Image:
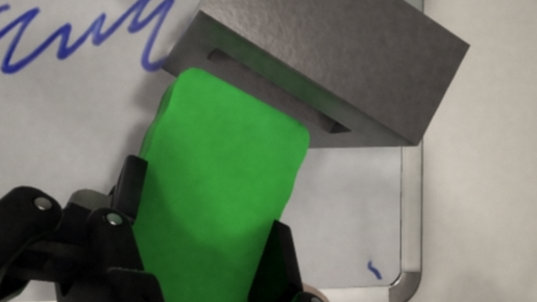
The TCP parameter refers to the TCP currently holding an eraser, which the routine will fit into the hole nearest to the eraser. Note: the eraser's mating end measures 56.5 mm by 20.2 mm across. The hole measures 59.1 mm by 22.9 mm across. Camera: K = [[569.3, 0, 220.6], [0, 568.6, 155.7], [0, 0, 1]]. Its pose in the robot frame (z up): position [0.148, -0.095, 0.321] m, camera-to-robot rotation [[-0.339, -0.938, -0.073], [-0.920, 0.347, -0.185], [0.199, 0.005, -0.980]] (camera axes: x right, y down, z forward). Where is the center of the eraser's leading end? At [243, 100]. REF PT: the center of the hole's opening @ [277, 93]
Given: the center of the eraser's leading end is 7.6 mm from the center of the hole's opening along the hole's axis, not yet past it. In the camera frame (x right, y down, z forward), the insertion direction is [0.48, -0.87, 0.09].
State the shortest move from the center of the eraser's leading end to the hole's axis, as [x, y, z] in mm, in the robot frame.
[-6.7, -5.7, 6.1]
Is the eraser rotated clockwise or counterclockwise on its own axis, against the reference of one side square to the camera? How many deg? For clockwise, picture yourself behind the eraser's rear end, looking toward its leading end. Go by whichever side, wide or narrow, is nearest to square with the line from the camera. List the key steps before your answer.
Across its leading end, its midline runs from [186, 71] to [297, 129]
Square to the camera, that would run from [184, 76] to [303, 124]
So it's rolled about 15° clockwise
Answer: 15° clockwise
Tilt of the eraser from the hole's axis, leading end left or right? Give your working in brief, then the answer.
Leading end at [243, 100]
50 mm back along its center line: [195, 221]
If it were straight, that would be at [179, 215]
The difference has a component of 16.3 px right
At about 2.73 px/mm, that's 16.3 / 2.73 = 6.0 mm
Its rear end leans asin(6.0 / 50) = 7° that way, so its leading end points left
Answer: Left
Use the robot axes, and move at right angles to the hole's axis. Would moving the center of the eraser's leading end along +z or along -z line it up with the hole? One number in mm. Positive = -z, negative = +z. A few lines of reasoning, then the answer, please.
Move right ≈ 9.8 mm, along [-0.75, -0.63, 0.19]
Move to the far side ≈ -4.3 mm, along [-0.14, -0.12, -0.98]
z: 9.8 × 0.19 + -4.3 × -0.98 = 6.1 mm
Answer: -6.1
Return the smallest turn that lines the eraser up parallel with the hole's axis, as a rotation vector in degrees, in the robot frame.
[-9, -7, -5]
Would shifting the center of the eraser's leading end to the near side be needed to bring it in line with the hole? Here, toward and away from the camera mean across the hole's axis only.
Yes
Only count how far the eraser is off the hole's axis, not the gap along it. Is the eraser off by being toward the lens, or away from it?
Away from the lens, 4.3 mm.
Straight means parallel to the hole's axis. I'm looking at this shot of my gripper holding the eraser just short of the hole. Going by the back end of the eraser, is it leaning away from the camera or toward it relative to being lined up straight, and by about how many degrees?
Toward the camera, 10°
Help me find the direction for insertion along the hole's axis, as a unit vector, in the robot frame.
[0.65, -0.76, 0.00]
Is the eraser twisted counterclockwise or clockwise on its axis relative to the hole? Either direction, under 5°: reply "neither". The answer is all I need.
neither
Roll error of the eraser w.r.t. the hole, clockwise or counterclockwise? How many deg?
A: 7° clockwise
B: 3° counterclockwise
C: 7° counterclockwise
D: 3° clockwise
D
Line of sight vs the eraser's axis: 68°
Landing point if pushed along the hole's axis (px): [253, 83]
